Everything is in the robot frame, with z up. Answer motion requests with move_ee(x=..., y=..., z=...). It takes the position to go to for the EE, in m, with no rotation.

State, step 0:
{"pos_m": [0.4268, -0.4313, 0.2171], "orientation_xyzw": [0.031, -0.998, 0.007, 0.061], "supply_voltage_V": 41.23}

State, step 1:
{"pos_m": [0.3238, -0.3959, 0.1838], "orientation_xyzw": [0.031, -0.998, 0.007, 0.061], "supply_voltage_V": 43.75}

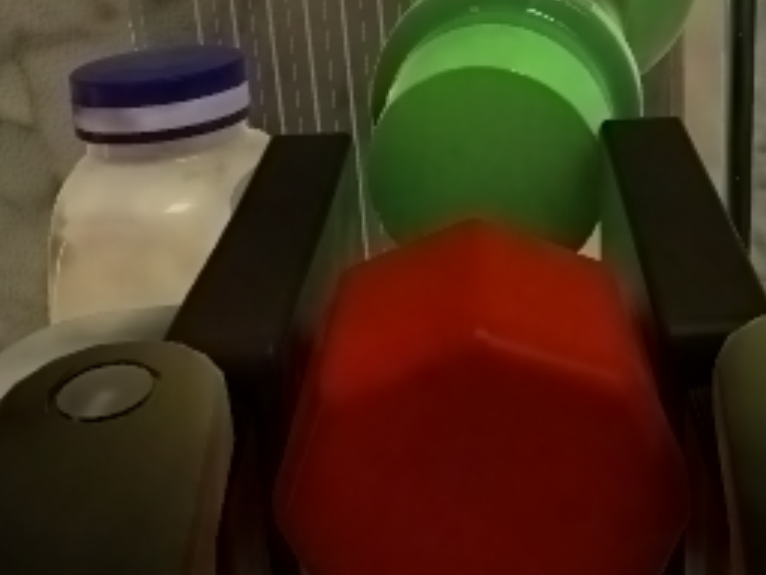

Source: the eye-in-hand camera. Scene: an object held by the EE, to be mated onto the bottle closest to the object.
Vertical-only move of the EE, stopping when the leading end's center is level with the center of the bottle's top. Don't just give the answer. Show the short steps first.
Now at [0.3238, -0.3959, 0.1838]
Move by [0.0000, 0.0000, -0.0282]
x: 0.3238 + 0.0000 = 0.3238
y: -0.3959 + 0.0000 = -0.3959
z: 0.1838 - 0.0282 = 0.1556
Answer: move_ee(x=0.3238, y=-0.3959, z=0.1556)
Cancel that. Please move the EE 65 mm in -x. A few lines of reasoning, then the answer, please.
Now at [0.3238, -0.3959, 0.1838]
Move by [-0.0650, 0.0000, 0.0000]
x: 0.3238 - 0.0650 = 0.2588
y: -0.3959 + 0.0000 = -0.3959
z: 0.1838 + 0.0000 = 0.1838
Answer: move_ee(x=0.2588, y=-0.3959, z=0.1838)
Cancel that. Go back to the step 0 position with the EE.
move_ee(x=0.4268, y=-0.4313, z=0.2171)
